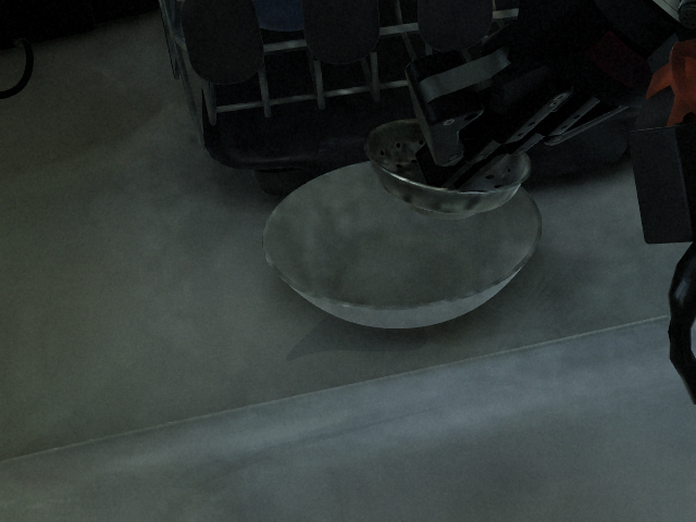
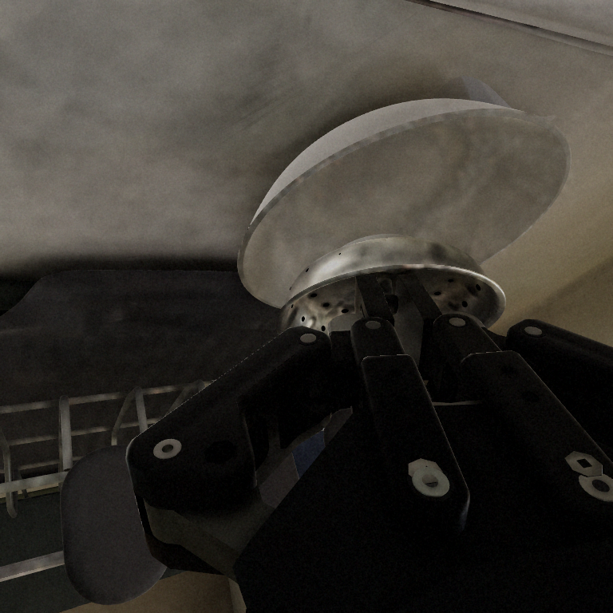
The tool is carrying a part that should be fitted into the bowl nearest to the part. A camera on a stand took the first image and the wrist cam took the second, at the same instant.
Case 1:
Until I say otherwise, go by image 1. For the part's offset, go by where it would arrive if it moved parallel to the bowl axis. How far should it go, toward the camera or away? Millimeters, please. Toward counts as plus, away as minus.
-1.9 mm

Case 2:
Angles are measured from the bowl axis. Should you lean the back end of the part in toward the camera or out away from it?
toward

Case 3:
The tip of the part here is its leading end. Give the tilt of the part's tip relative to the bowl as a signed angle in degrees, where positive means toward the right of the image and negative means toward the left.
-12°

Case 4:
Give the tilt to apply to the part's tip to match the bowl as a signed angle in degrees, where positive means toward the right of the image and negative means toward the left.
+12°

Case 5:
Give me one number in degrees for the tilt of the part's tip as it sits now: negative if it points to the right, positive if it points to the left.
+12°

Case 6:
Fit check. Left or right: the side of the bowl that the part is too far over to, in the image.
Right

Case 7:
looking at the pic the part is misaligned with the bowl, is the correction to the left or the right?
to the left

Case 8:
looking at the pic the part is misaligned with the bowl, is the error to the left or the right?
to the right
